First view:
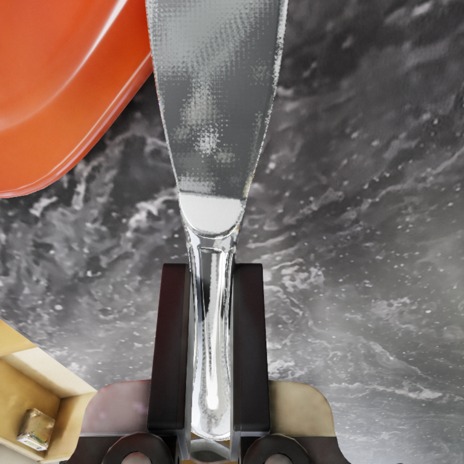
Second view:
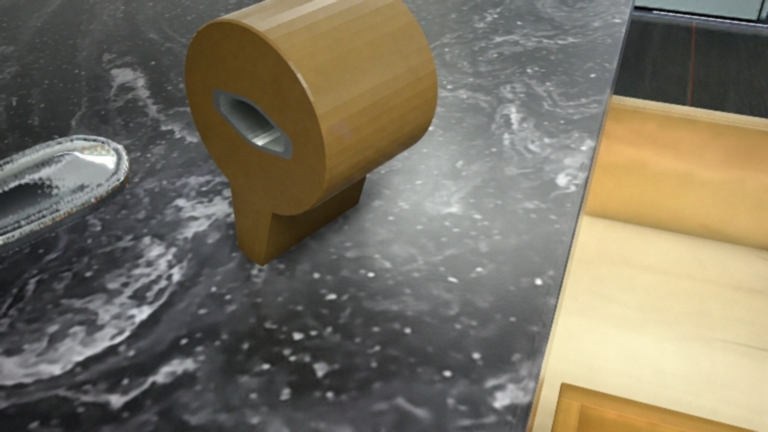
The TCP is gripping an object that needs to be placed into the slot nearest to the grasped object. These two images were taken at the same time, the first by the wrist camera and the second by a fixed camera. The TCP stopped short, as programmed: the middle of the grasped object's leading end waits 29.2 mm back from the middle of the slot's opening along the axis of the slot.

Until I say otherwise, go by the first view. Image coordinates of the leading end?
(212, 435)
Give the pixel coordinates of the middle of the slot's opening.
(205, 450)
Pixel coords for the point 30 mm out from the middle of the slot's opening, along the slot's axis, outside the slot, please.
(201, 423)
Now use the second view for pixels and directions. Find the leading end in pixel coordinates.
(123, 151)
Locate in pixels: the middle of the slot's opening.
(251, 123)
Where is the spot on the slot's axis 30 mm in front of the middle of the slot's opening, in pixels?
(137, 179)
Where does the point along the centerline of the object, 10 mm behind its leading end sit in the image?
(78, 171)
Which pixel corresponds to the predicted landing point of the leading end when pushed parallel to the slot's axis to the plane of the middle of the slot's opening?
(236, 99)
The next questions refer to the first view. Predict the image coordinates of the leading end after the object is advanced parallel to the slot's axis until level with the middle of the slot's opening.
(215, 461)
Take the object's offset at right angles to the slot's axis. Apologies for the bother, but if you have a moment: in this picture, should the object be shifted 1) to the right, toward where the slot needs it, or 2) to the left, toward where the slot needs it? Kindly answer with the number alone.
2
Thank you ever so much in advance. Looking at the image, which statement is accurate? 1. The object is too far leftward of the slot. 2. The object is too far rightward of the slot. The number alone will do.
2
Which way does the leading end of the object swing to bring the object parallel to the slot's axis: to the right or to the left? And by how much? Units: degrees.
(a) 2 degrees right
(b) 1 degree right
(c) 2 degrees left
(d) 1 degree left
a
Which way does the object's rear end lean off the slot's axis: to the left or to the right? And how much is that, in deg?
2 degrees right
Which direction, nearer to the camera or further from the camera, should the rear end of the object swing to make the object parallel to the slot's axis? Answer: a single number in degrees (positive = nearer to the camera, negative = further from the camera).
0
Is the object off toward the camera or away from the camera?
toward the camera
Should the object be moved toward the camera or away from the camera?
away from the camera
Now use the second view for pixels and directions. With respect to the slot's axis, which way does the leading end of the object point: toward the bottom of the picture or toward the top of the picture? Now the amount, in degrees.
1 degree down
